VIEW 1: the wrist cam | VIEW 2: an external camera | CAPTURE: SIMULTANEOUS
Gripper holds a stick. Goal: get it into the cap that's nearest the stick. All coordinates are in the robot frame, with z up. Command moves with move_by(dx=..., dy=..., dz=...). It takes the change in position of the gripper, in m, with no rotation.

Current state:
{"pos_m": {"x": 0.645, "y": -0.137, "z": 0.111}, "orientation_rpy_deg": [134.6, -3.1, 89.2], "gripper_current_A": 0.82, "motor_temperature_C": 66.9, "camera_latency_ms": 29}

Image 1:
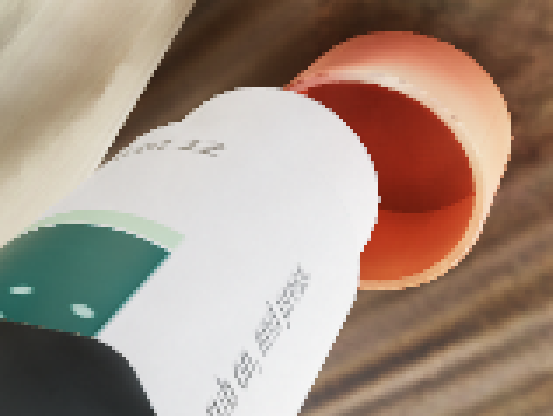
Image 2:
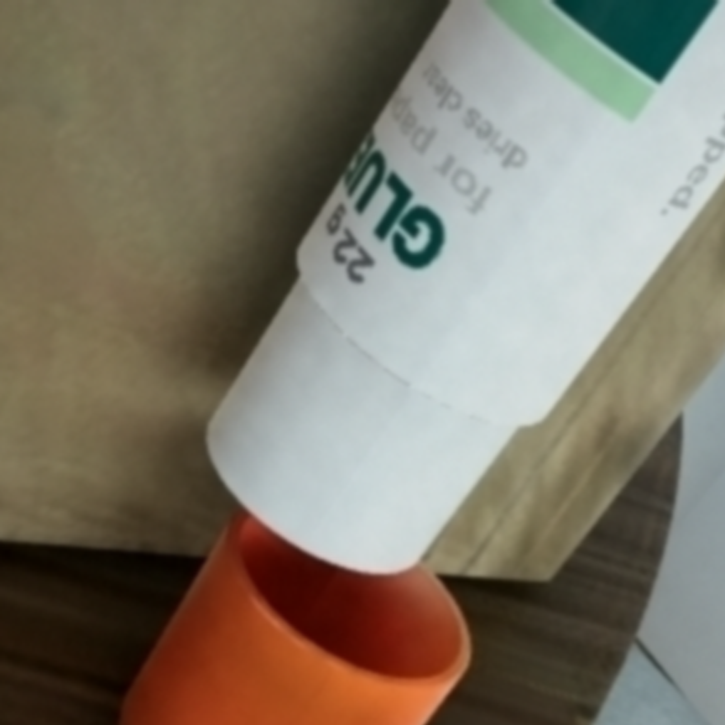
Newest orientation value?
[134.6, -3.1, 89.2]
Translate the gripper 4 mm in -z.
move_by(dx=0.000, dy=0.000, dz=-0.004)
